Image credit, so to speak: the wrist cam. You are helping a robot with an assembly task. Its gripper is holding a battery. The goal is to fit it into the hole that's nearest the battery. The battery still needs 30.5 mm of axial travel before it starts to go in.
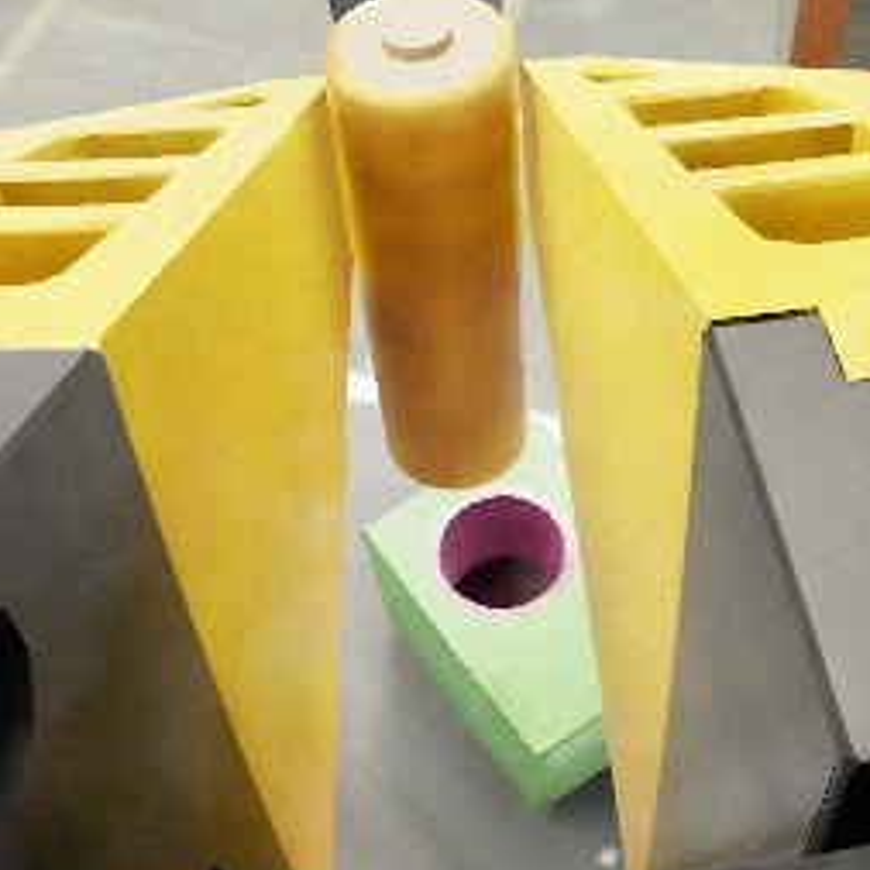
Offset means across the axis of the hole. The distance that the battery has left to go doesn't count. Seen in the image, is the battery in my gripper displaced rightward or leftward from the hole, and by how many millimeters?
Leftward, 3.6 mm

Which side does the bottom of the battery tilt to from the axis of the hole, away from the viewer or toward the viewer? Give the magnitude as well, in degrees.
Toward, 7 degrees

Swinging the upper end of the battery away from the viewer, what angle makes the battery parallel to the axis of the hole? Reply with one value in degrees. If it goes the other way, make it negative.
-7

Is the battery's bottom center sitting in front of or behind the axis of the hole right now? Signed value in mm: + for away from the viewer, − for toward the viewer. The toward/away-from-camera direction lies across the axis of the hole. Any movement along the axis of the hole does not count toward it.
+0.3

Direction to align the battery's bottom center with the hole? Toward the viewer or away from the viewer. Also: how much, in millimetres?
Toward, 0.3 mm
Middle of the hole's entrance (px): (502, 551)
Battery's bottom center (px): (457, 435)
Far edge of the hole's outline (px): (496, 495)
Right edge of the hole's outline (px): (565, 544)
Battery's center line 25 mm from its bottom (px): (440, 266)
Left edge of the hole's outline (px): (438, 556)
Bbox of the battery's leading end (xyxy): [387, 380, 529, 494]
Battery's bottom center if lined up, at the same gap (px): (493, 435)
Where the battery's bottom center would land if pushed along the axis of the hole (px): (471, 551)
